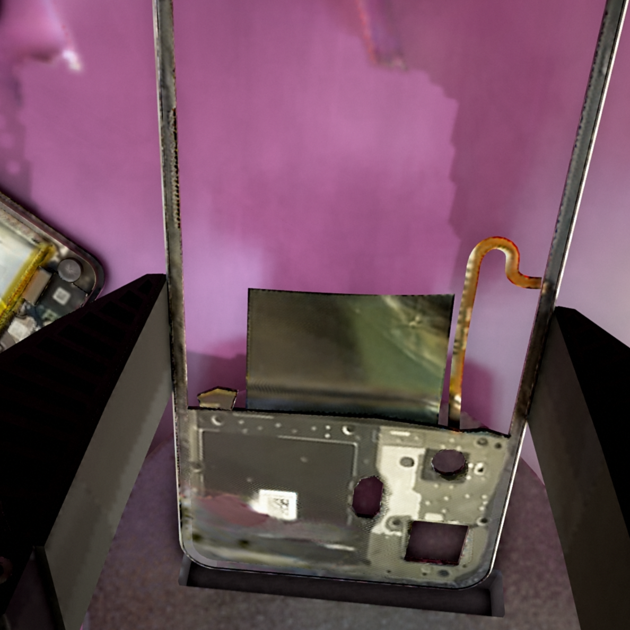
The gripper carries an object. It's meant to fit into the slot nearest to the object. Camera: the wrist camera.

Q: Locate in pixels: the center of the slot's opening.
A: (342, 577)

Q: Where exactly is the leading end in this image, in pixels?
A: (333, 571)

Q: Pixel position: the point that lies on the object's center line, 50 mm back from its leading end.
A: (348, 410)

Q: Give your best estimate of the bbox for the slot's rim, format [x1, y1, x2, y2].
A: [177, 539, 505, 617]

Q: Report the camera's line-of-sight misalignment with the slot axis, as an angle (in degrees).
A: 21.1°

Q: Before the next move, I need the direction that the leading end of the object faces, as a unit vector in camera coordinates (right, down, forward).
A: [-0.06, 0.88, 0.48]

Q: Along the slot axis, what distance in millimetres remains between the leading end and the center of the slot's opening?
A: 2.7 mm

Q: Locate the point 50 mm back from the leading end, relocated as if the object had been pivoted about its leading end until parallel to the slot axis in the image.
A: (348, 475)

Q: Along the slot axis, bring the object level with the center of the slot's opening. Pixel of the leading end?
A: (332, 575)

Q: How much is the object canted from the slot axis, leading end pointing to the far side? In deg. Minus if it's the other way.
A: -20.3

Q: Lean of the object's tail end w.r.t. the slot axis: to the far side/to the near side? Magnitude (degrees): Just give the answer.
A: Far side, 20.3°

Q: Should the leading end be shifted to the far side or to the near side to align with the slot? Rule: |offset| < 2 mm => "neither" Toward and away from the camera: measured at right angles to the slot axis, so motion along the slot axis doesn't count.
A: neither

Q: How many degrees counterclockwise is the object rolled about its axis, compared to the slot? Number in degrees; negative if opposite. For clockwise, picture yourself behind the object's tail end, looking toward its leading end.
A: 0.1

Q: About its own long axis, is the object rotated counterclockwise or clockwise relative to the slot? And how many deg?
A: Counterclockwise, 0.1°

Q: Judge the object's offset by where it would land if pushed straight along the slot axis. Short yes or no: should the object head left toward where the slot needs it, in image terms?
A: No
